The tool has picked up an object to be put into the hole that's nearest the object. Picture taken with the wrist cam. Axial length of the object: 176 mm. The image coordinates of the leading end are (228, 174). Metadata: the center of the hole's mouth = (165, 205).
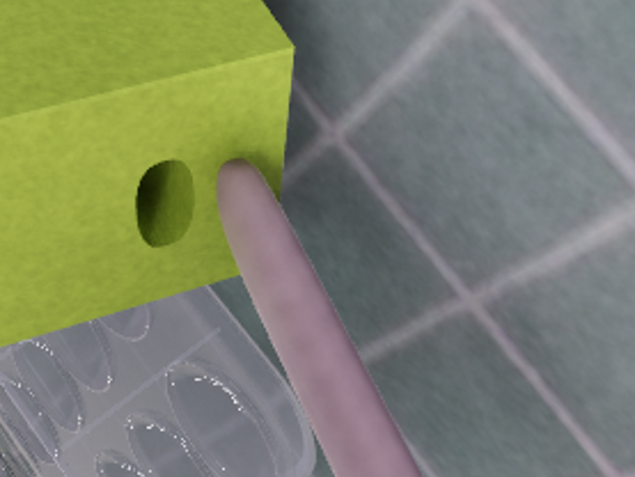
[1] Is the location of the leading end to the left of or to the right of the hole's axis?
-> right
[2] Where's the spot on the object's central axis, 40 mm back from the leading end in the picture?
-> (347, 408)
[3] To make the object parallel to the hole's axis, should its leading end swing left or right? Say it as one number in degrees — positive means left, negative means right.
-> 1
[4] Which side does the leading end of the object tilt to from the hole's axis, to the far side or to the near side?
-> far side
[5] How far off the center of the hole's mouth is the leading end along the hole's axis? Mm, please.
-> 0.1 mm
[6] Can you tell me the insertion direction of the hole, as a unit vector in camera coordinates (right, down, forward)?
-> [-0.33, -0.63, 0.70]
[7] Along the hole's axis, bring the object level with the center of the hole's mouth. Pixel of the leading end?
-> (228, 173)
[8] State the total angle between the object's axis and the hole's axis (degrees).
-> 4 degrees
